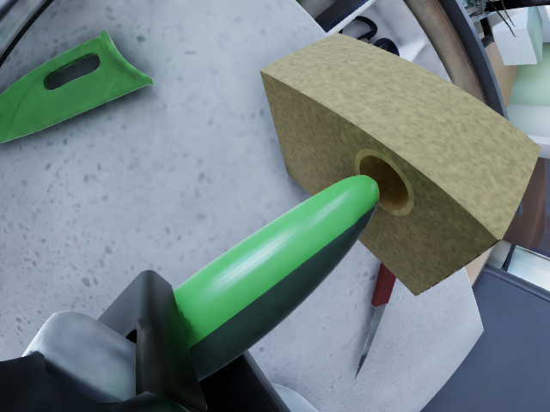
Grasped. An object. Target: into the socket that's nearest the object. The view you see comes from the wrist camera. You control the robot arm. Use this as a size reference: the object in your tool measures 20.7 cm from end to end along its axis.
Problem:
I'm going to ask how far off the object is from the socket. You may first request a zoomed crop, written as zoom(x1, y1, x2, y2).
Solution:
zoom(170, 70, 440, 340)
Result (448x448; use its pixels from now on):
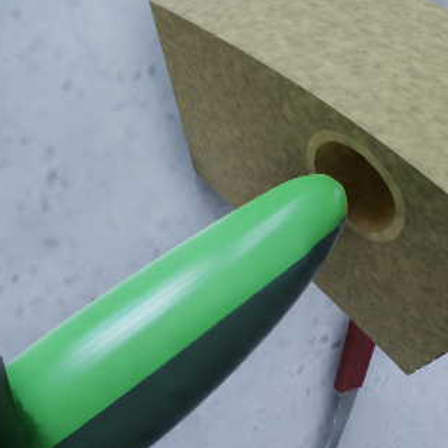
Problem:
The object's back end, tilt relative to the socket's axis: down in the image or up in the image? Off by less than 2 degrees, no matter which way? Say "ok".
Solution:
ok
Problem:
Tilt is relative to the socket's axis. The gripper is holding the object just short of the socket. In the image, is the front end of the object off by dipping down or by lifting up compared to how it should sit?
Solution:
up
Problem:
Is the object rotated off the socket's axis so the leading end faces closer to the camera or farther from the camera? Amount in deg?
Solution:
Closer, 1 degree
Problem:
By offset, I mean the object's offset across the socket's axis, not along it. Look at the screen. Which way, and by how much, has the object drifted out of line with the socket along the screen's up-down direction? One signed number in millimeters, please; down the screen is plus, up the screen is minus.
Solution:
-1.9 mm
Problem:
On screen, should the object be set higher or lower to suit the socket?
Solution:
lower
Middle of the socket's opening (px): [352, 188]
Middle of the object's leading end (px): [337, 185]
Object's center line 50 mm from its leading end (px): [62, 421]
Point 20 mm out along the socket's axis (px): [253, 276]
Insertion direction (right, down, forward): [0.78, -0.60, 0.17]
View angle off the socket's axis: 59 degrees
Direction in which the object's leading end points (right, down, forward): [0.76, -0.63, 0.15]
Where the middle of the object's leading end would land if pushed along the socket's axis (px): [344, 178]
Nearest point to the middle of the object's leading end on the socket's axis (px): [345, 195]
